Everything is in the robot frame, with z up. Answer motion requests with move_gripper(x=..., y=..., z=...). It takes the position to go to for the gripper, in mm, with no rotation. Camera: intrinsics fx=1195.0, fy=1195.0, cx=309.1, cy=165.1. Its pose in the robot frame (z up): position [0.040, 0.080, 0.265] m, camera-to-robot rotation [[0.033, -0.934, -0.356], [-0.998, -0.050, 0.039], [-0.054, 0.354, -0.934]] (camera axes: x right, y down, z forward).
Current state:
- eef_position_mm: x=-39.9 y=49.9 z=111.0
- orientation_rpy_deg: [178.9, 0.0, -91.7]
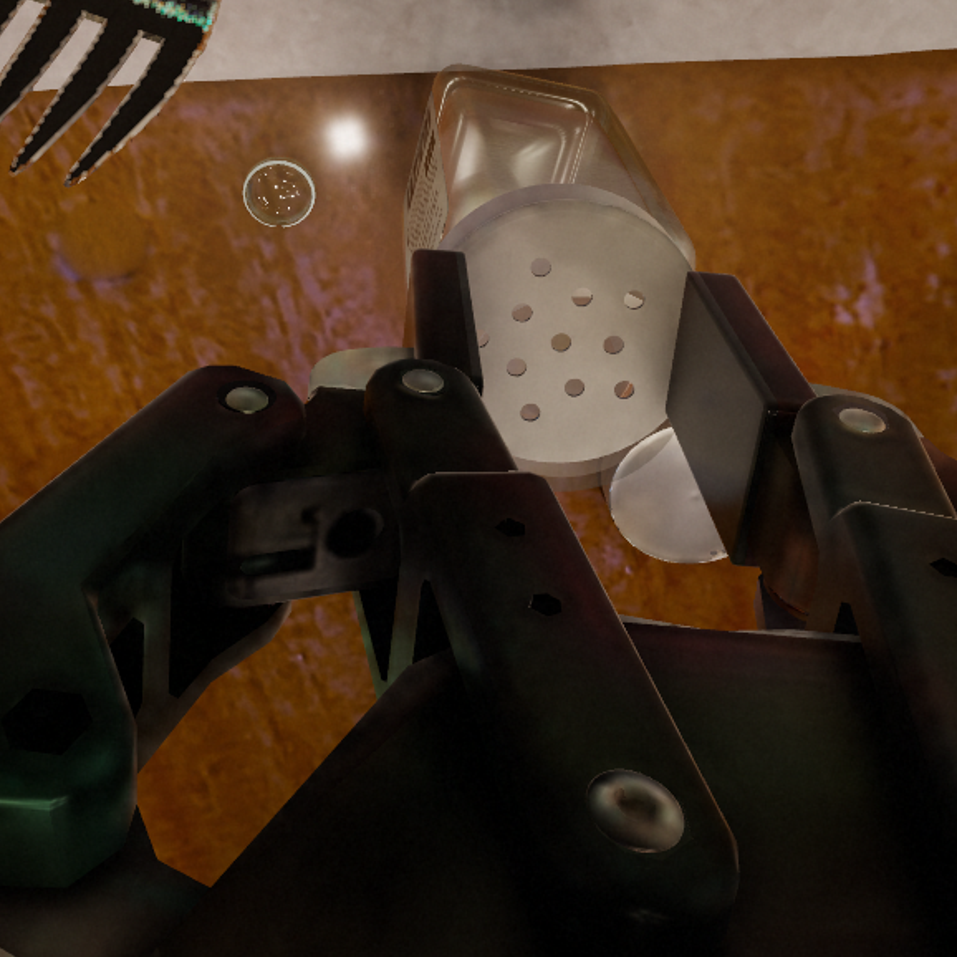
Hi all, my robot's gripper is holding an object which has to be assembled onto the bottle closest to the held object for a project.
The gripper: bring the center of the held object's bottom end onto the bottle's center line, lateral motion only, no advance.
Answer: move_gripper(x=-54.5, y=46.0, z=111.0)
